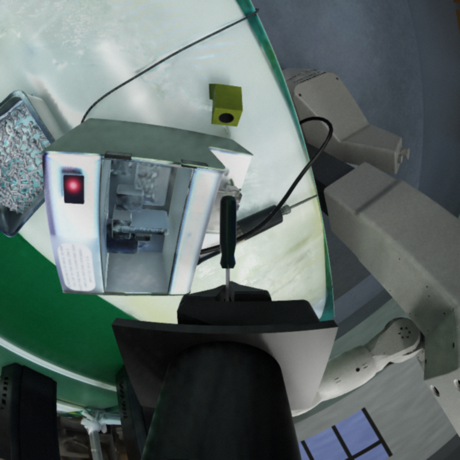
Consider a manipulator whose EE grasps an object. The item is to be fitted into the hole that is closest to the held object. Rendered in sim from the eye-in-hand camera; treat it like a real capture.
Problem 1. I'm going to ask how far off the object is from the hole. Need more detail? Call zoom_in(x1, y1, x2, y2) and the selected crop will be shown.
zoom_in(160, 80, 340, 260)
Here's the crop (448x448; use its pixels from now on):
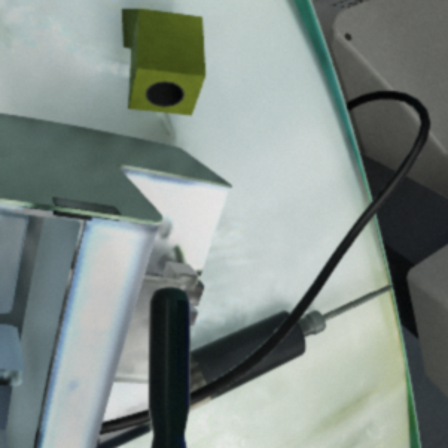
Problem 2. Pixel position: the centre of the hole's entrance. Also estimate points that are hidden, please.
[164, 94]
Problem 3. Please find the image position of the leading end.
[169, 288]
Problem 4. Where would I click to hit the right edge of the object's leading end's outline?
[186, 288]
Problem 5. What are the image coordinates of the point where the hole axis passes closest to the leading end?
[164, 288]
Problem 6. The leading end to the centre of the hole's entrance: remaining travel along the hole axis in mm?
87.0 mm
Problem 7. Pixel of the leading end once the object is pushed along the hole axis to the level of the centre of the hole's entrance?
[169, 94]
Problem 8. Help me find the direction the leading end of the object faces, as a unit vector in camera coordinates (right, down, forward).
[0.00, -1.00, 0.08]
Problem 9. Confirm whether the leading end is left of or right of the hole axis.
Right
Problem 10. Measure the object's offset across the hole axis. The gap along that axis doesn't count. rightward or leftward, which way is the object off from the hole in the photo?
rightward
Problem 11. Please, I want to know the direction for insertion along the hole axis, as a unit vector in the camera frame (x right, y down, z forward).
[-0.01, -0.97, 0.25]
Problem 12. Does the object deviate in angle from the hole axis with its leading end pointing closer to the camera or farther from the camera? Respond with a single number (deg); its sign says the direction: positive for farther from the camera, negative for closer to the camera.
-10.3
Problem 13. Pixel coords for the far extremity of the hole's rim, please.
[165, 105]
